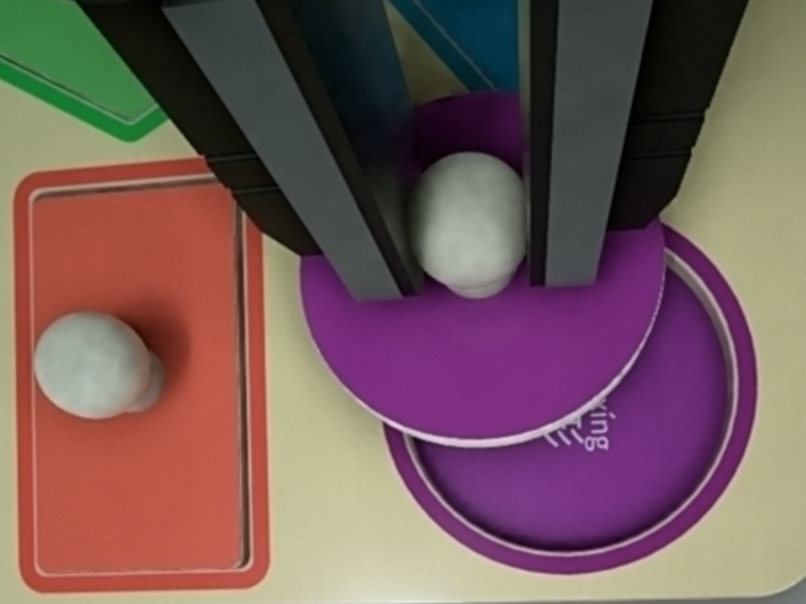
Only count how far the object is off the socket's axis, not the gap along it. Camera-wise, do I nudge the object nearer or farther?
nearer
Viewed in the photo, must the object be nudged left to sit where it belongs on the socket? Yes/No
No
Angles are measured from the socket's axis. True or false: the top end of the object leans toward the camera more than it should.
False
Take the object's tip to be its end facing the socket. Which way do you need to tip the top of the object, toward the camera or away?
toward
